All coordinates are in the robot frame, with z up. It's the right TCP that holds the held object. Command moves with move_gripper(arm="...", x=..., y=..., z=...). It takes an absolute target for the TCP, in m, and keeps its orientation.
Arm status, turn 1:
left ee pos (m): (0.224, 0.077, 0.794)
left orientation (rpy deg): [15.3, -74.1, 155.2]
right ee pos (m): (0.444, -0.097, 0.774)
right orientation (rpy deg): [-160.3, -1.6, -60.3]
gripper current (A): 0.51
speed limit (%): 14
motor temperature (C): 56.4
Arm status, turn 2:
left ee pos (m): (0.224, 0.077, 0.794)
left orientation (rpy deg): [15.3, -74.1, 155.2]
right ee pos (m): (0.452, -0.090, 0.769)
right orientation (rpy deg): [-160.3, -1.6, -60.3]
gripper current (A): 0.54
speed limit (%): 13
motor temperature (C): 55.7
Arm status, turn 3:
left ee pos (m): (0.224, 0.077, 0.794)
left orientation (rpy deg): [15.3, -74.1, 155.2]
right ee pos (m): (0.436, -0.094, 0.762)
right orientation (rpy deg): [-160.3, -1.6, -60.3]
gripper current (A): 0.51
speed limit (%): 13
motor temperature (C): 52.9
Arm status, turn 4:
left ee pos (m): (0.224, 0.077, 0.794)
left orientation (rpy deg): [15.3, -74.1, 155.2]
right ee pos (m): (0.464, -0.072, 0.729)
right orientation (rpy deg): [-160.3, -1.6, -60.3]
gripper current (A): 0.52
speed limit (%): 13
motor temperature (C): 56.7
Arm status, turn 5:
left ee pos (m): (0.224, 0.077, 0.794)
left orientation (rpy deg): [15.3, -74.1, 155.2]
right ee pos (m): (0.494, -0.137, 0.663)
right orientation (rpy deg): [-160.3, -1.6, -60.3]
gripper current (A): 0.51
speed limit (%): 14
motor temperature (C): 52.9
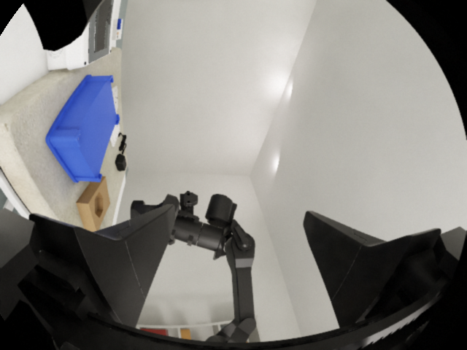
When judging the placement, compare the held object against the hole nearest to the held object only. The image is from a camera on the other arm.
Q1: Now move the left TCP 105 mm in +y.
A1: move_gripper(arm="left", x=0.224, y=0.182, z=0.794)
